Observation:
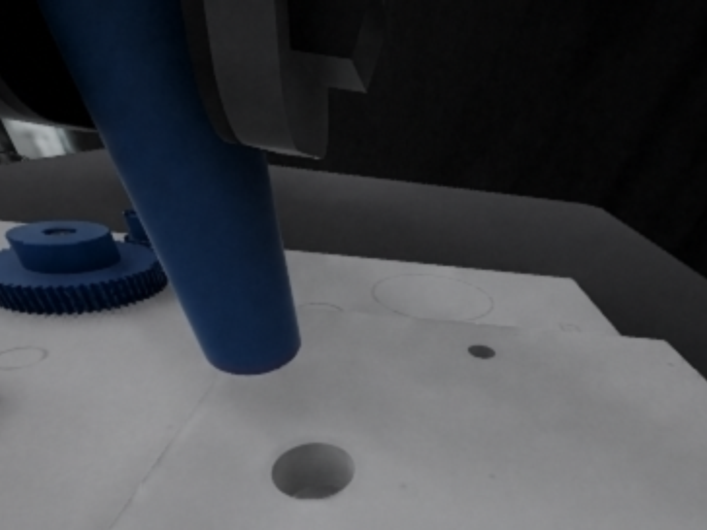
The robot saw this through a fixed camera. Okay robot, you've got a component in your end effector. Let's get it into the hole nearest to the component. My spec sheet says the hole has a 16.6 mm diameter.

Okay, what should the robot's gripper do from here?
Tilt the component's back end 4° right and 13° away from the camera, pivoting on its lower end. Move the component 7 mm right and 7 mm toward the camera. Then push it straight in.

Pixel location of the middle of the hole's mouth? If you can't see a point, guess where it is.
(314, 468)

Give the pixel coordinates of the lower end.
(253, 344)

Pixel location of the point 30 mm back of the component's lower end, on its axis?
(180, 119)

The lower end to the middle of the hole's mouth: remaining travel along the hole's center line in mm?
25 mm

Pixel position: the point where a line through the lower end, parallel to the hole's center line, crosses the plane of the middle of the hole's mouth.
(277, 450)
